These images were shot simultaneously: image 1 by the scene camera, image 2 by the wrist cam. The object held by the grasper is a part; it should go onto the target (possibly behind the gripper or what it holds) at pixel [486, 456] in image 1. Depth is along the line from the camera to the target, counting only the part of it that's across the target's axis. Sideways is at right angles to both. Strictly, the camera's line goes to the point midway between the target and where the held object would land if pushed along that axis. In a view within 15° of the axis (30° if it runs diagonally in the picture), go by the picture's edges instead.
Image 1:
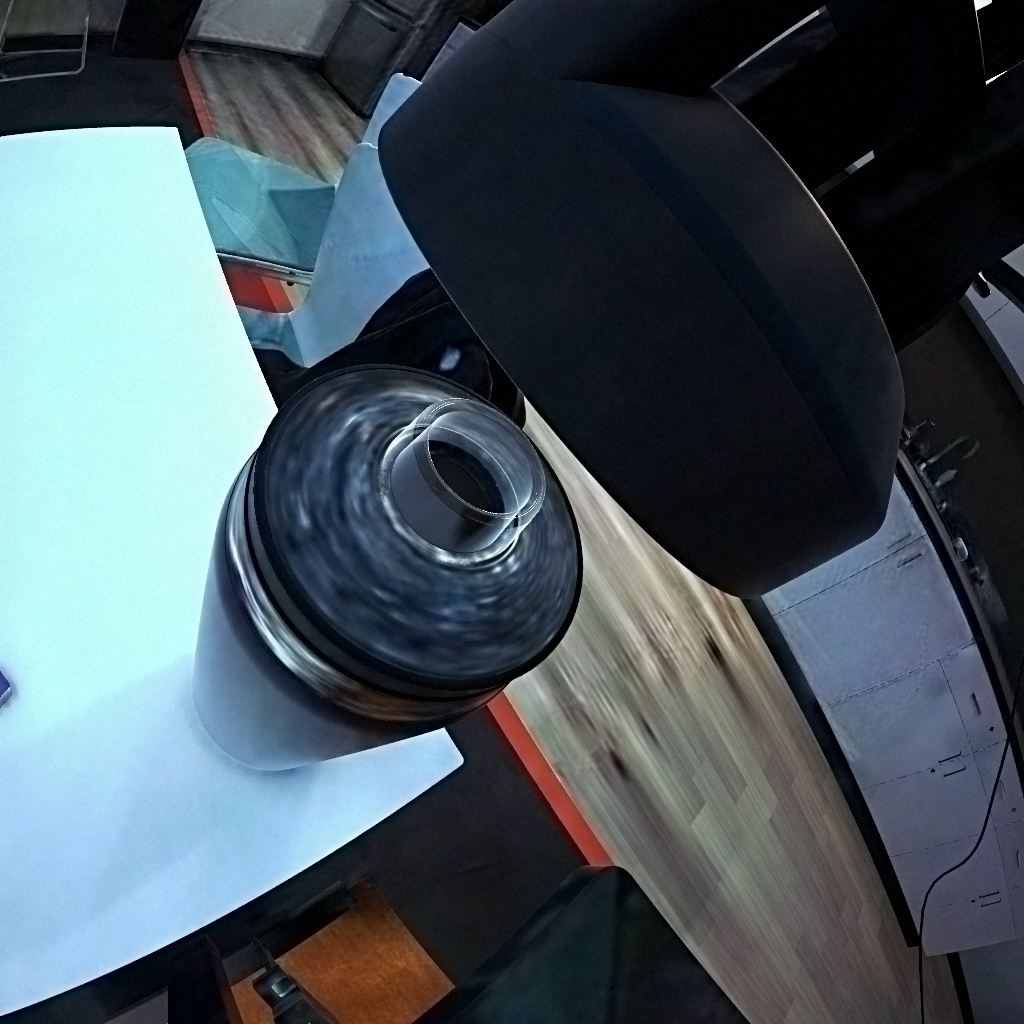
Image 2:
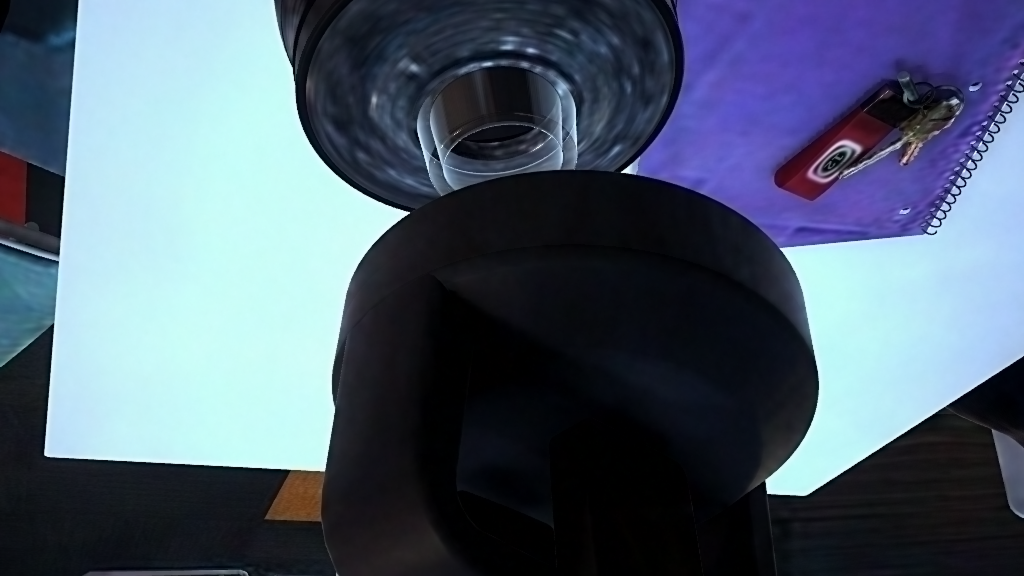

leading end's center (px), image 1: (616, 325)
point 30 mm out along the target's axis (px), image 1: (592, 348)
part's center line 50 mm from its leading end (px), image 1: (915, 120)
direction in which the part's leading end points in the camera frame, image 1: [-0.70, 0.46, 0.54]
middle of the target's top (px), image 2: (503, 169)
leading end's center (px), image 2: (571, 338)
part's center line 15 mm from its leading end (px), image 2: (571, 413)
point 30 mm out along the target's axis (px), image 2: (524, 302)
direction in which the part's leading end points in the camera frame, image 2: [0.04, -0.75, 0.66]
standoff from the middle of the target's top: 38 mm
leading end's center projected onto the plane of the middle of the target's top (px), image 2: (540, 165)
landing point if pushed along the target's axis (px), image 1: (468, 476)
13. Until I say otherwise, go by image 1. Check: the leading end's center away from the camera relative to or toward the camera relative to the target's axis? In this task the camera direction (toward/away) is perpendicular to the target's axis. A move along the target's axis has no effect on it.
toward
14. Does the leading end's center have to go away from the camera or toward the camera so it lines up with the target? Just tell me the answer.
away
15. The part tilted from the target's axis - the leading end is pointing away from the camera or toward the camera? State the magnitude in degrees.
toward, 9.5 deg
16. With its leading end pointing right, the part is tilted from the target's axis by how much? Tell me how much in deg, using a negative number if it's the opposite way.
-7.2
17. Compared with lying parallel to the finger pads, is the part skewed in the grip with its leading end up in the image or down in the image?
down
